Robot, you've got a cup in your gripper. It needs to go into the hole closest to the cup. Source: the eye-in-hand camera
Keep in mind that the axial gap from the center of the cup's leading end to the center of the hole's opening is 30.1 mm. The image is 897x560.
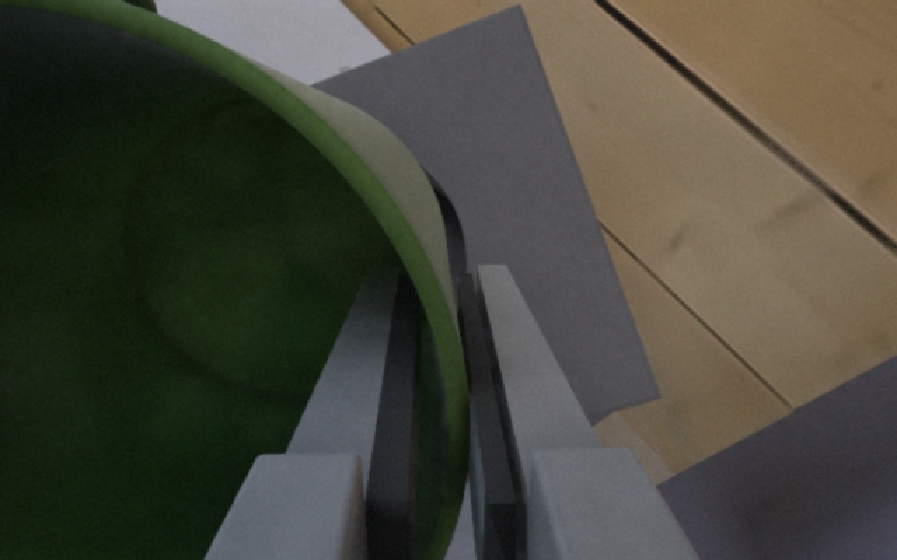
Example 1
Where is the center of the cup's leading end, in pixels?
[289, 253]
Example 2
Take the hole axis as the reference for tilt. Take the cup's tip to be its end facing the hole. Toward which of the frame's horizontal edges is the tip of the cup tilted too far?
Toward the top edge
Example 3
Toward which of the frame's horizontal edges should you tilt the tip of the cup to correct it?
Toward the bottom edge
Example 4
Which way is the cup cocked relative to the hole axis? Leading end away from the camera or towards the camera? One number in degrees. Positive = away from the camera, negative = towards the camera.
18
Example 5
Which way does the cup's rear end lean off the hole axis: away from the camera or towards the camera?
Towards
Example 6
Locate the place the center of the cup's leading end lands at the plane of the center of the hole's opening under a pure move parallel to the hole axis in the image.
[335, 270]
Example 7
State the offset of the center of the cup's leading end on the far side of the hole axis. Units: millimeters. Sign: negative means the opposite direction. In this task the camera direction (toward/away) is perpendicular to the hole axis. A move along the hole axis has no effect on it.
-0.5
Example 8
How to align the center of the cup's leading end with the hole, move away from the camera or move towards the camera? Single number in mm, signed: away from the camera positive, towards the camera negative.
0.5
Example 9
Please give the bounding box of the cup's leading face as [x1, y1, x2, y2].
[128, 87, 446, 398]
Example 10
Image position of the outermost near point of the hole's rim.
[457, 314]
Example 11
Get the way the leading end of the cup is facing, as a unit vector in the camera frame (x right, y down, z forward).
[-0.02, -0.24, 0.97]
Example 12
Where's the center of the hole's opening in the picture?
[334, 267]
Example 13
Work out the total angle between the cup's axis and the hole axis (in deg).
24 deg
